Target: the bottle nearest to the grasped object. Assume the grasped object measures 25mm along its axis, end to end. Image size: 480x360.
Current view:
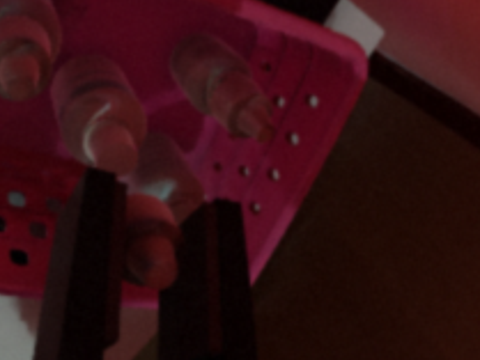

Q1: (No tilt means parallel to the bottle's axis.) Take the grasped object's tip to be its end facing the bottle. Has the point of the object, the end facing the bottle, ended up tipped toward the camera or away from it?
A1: Away from it
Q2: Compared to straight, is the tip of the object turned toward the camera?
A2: No
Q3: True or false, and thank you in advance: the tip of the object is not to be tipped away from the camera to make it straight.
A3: True
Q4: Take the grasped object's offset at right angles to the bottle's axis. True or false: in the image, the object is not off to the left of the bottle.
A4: False
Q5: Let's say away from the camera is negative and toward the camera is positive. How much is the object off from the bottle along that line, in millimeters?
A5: +2.5 mm
